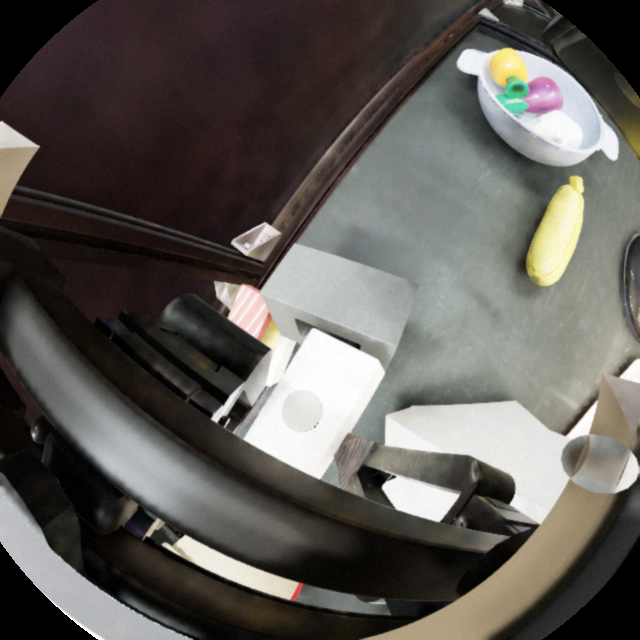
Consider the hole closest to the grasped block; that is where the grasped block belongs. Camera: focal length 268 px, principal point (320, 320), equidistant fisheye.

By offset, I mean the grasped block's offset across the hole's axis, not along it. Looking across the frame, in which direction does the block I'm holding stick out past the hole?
To the right.
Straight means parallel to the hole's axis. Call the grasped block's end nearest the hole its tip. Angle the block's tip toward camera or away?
away
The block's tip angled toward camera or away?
toward
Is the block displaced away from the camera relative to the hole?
No
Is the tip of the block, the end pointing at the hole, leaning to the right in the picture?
Yes
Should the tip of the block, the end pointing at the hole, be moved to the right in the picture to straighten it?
No
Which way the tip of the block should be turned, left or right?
It should be turned to the left.
